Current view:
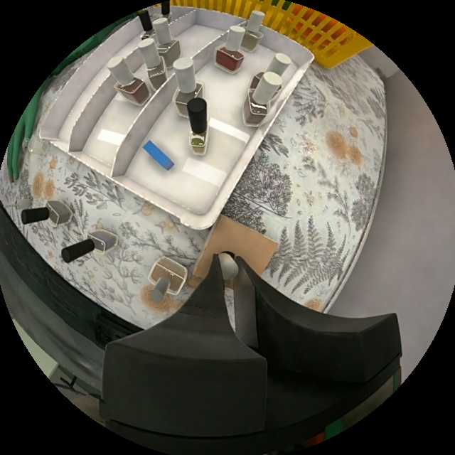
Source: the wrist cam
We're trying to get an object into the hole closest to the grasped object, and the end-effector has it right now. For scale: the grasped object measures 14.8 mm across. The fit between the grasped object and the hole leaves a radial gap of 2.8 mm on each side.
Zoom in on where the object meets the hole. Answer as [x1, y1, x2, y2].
[170, 220, 270, 320]
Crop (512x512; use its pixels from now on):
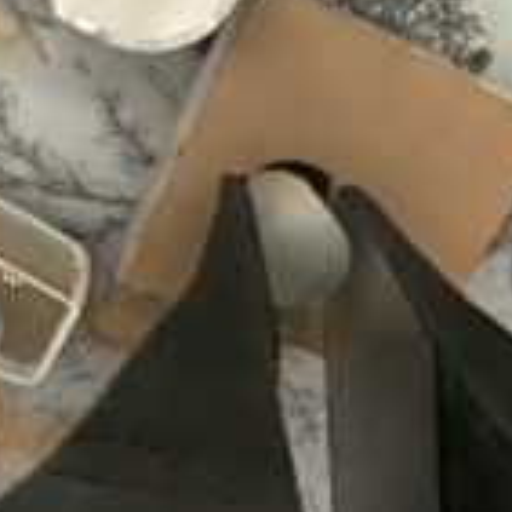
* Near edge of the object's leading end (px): (262,172)
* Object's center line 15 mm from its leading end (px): (285,235)
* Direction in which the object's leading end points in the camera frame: [-0.13, -0.02, 0.99]
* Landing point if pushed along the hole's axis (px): (274,210)
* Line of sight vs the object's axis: 15 degrees
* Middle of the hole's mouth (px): (288,215)
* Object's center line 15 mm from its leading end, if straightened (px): (284,249)
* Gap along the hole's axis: 1 mm

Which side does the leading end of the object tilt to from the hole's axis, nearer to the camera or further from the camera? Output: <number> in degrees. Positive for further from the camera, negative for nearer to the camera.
+8

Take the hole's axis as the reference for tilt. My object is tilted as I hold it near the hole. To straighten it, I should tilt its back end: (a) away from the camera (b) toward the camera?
a

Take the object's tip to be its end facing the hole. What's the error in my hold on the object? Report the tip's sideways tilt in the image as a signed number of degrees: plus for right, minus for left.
-3°

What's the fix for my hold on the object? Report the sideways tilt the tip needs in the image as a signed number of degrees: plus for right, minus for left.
3°
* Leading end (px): (274,213)

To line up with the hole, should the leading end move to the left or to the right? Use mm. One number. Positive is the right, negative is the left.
+2

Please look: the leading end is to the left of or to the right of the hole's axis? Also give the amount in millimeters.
2 mm left

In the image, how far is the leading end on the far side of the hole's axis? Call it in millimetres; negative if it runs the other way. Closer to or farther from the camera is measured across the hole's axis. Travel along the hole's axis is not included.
-2

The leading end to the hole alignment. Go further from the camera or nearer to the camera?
Further
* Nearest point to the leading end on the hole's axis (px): (289,218)
